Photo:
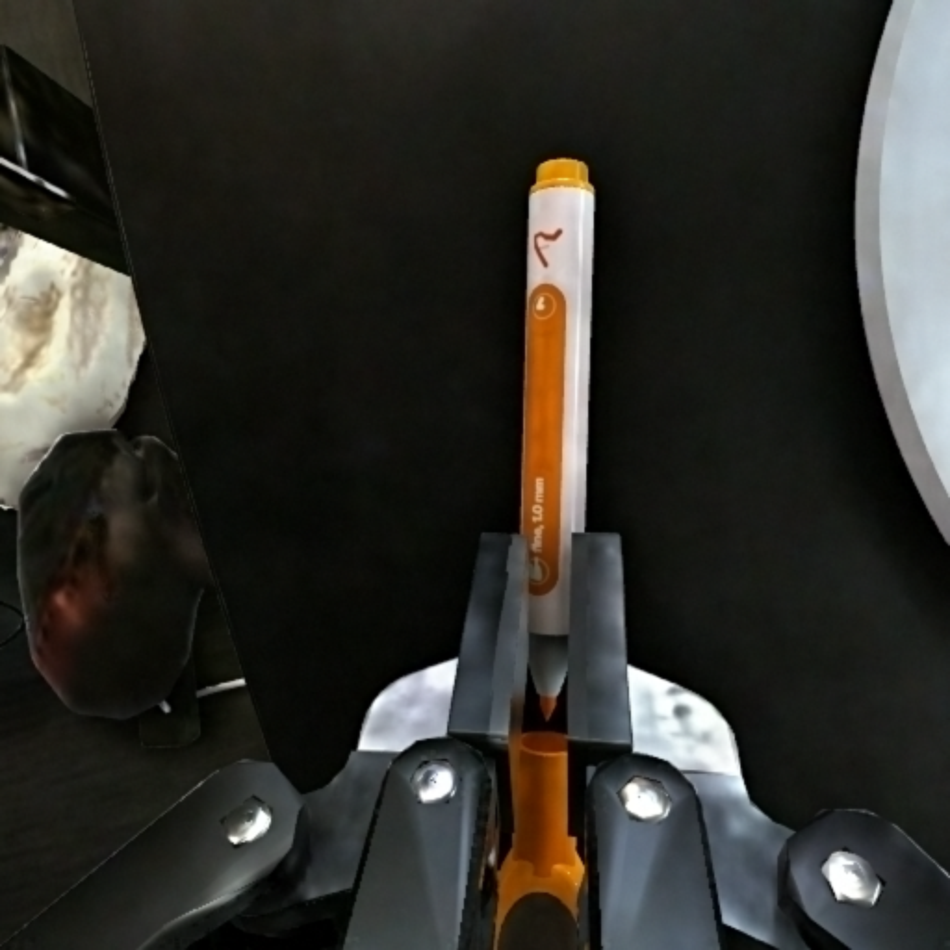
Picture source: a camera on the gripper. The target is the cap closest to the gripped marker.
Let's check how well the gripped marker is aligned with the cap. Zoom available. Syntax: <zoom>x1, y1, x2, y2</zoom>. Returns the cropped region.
<zoom>400, 570, 670, 840</zoom>
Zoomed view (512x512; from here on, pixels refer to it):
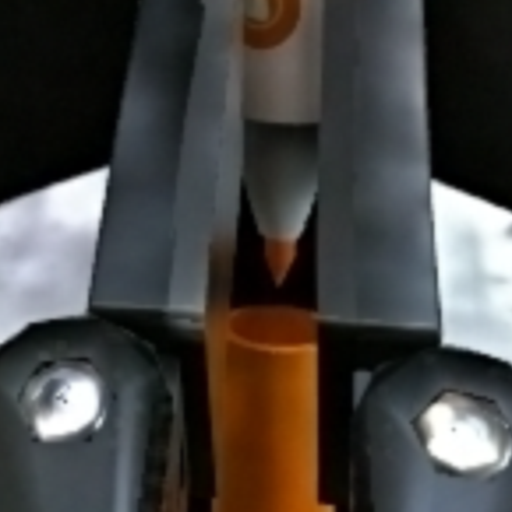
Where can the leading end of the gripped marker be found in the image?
[278, 289]
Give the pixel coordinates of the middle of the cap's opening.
[277, 326]
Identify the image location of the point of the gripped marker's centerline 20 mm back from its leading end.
[284, 63]
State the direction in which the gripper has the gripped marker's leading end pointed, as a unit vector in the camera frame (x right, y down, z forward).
[-0.02, 1.00, 0.04]
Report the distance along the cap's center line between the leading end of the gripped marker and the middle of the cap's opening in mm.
2.4 mm
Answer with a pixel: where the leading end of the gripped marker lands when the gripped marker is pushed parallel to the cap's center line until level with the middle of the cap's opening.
[277, 316]
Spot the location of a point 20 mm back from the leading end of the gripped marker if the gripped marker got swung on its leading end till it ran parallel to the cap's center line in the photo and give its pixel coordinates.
[283, 62]
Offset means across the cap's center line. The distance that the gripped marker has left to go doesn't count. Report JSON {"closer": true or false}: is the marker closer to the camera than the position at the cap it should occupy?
{"closer": false}
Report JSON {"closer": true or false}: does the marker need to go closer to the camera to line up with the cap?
{"closer": true}
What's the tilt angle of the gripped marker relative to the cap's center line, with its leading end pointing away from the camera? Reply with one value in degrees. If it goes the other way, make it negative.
+1
